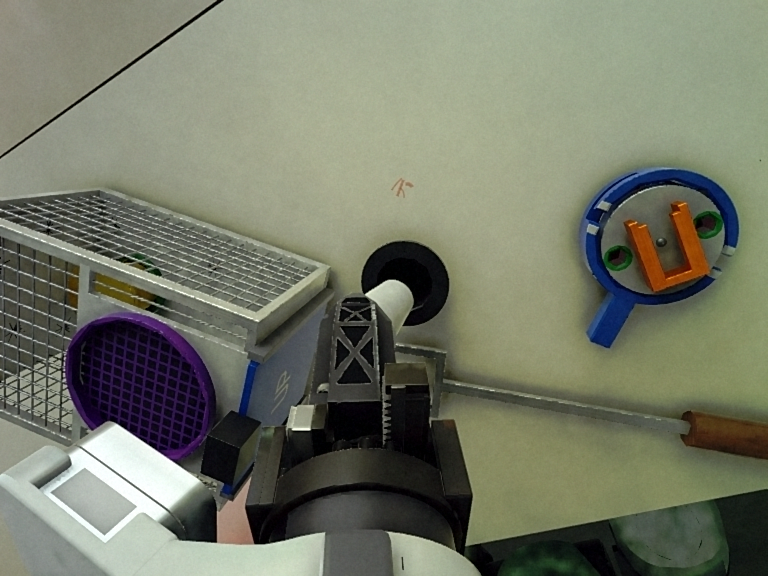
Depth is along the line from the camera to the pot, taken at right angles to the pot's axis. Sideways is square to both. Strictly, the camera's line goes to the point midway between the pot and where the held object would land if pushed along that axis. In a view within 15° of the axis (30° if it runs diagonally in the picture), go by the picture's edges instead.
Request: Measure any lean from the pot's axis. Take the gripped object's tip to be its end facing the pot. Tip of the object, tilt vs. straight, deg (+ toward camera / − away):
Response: 20°

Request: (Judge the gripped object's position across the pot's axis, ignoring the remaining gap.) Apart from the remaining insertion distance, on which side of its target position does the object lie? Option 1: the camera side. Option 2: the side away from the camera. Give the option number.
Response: 2

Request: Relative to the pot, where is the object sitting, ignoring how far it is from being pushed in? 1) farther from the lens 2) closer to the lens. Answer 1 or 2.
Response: 1

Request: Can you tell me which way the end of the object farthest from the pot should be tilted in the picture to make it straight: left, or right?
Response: Right

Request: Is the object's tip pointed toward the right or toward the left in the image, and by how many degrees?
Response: Toward the right, 8°
